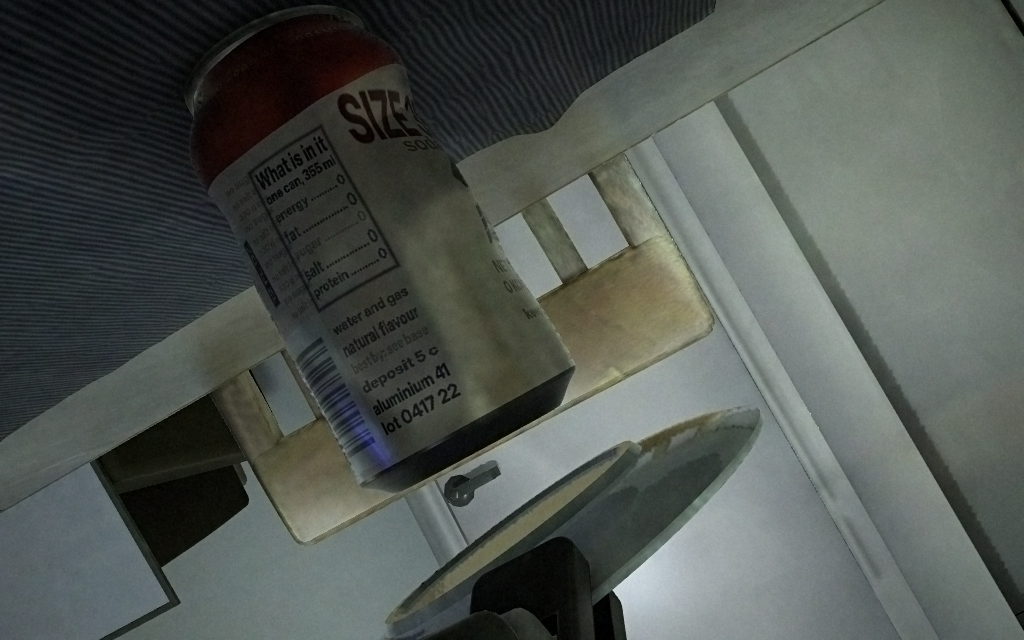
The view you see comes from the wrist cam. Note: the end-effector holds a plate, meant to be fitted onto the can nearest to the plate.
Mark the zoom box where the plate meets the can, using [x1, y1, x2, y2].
[220, 160, 700, 640]
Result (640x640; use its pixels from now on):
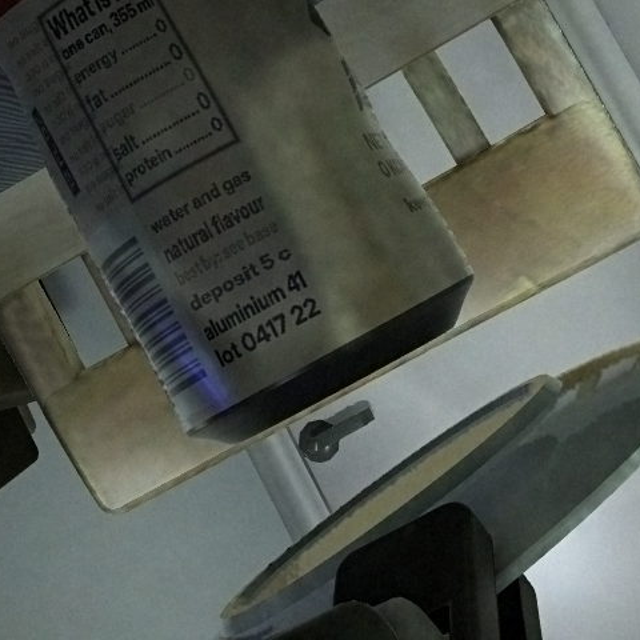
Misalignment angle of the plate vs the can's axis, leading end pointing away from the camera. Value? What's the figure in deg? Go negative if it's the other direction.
1
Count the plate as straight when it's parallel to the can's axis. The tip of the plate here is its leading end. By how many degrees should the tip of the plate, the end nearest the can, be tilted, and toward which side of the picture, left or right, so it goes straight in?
7° to the right
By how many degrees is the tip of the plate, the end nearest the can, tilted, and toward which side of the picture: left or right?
7° to the left
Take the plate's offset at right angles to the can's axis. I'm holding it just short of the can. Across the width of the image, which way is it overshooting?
To the left.
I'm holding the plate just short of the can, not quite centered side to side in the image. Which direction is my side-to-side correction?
Rightward.
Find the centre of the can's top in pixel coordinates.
[339, 388]
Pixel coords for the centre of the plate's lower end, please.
[386, 490]
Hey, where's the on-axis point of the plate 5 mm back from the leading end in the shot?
[401, 511]
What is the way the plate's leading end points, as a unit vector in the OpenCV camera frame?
[-0.58, -0.81, 0.11]
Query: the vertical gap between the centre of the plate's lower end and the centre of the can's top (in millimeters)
22
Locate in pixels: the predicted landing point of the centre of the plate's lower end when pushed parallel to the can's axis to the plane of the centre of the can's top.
[334, 391]
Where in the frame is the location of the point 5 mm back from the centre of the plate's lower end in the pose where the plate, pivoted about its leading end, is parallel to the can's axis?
[398, 513]
